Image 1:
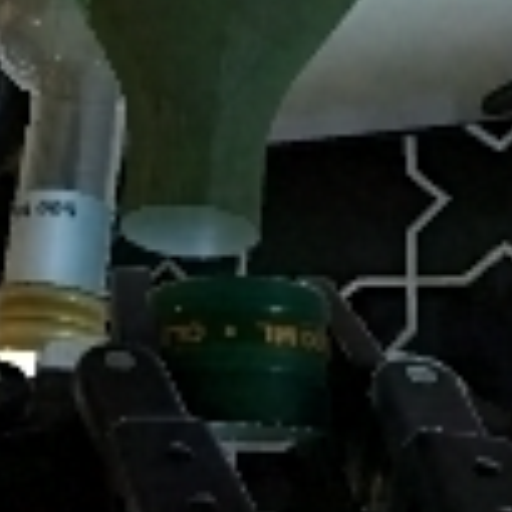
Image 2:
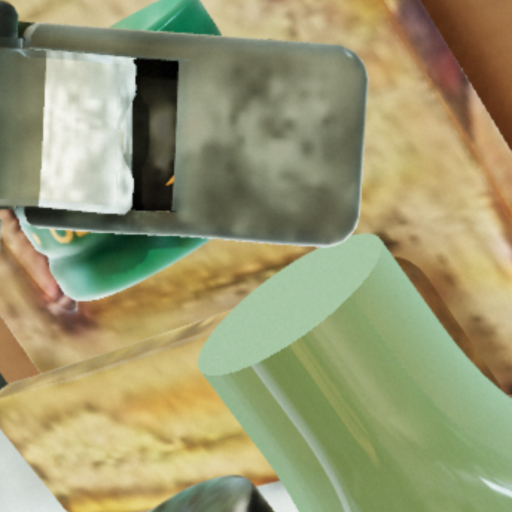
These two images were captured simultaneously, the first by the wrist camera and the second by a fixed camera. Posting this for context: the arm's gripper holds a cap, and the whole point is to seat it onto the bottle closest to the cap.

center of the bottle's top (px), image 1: [188, 232]
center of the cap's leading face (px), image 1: [235, 296]
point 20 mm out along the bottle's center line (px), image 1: [179, 340]
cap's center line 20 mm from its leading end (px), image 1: [234, 413]
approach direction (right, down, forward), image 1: [0.11, -0.94, 0.33]
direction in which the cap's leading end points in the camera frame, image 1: [0.04, -0.96, 0.26]
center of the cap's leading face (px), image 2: [185, 229]
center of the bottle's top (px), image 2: [289, 303]
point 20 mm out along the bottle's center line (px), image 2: [187, 164]
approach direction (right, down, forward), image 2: [0.57, 0.79, 0.23]
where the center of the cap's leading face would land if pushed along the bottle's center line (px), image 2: [245, 310]
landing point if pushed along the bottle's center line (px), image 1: [239, 231]
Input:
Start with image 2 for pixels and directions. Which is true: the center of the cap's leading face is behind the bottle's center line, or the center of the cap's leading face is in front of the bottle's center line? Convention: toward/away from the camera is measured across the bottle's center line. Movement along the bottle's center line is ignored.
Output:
behind
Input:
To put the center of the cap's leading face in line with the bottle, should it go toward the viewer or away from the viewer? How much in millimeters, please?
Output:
toward, 8.0 mm
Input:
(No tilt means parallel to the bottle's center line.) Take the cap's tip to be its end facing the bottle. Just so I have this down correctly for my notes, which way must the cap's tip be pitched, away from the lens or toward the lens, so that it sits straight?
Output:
Away
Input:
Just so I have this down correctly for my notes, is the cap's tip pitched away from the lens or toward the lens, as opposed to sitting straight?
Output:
Toward
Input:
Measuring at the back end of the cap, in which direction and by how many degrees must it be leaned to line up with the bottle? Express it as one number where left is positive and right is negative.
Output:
+3°
